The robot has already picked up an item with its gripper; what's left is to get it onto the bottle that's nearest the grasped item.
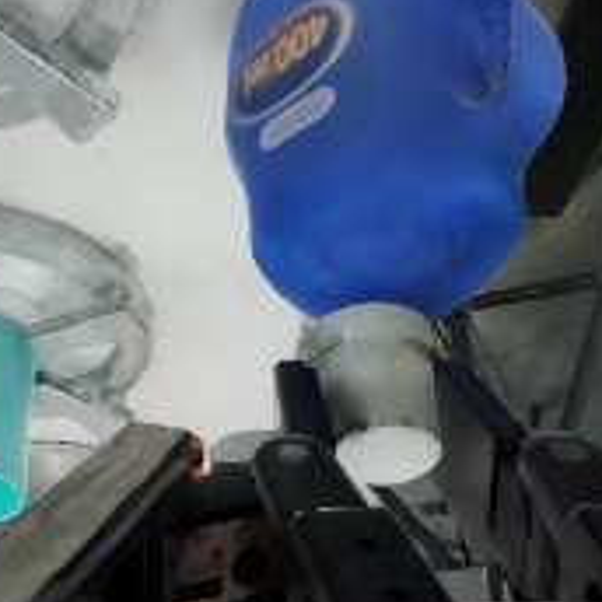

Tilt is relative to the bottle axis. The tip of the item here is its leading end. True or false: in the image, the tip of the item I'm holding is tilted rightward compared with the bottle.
False

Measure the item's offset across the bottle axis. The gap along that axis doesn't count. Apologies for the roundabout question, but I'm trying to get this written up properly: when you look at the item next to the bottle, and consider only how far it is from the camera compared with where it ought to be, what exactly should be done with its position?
Move it closer to the camera

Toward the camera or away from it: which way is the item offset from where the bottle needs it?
Away

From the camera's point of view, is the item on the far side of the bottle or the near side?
The far side

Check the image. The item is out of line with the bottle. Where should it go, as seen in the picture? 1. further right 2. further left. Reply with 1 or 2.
1

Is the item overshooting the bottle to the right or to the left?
left

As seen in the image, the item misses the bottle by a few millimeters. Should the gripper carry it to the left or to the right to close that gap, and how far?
To the right, 7.3 mm

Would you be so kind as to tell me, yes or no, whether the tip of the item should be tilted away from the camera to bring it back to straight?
No

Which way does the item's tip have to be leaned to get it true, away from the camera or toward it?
Toward

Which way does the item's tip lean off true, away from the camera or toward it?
Away
